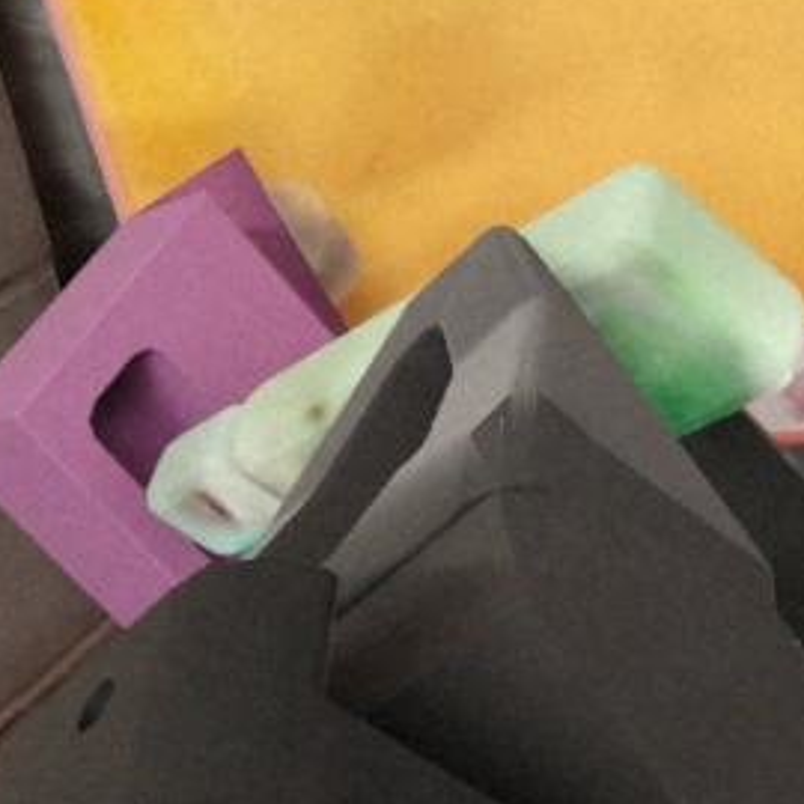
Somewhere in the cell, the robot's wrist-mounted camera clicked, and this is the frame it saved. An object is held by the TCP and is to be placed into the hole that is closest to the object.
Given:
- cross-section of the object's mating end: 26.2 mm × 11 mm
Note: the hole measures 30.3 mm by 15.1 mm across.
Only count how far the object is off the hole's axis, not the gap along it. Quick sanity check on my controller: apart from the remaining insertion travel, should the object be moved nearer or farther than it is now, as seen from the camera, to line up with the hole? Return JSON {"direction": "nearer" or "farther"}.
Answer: {"direction": "farther"}

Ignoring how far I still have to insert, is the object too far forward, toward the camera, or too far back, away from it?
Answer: It's too far forward.

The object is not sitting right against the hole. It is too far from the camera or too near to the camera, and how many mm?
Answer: Too near to the camera, by 1 mm.

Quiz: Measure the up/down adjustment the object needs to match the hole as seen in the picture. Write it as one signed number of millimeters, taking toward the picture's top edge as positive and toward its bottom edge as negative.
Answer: +9 mm

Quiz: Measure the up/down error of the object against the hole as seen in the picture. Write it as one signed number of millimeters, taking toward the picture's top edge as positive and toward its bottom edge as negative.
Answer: -9 mm

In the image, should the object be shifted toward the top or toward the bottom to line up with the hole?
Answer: Toward the top

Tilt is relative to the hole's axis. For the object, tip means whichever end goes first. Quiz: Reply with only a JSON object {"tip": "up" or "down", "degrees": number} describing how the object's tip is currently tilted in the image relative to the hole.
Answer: {"tip": "down", "degrees": 11}

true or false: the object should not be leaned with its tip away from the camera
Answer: false

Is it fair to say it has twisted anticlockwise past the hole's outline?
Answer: Yes
